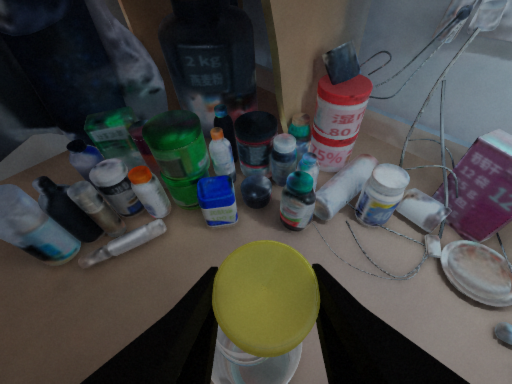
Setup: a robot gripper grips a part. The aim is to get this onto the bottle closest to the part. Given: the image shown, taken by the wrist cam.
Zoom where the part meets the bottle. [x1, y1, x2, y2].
[150, 164, 370, 384]
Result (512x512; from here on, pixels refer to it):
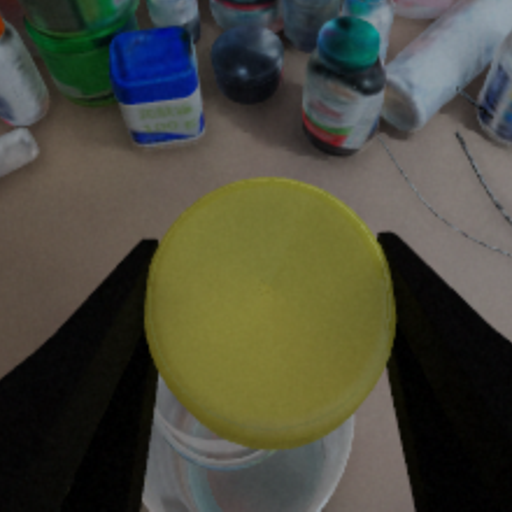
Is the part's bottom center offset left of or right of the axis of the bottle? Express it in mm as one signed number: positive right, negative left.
12
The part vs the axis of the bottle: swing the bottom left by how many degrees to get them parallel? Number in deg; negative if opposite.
-1.0
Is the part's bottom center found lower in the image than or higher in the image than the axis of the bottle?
Lower
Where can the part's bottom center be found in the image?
x=269, y=316
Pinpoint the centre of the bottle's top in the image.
x=218, y=343
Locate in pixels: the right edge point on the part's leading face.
x=381, y=315
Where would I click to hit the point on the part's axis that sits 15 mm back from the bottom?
x=268, y=293
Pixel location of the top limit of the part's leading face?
x=267, y=211
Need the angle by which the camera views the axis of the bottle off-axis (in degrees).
15.3 degrees
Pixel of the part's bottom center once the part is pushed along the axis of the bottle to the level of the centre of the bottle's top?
x=273, y=352
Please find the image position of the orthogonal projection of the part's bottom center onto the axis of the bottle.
x=204, y=306
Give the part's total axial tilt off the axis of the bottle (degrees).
2.8 degrees
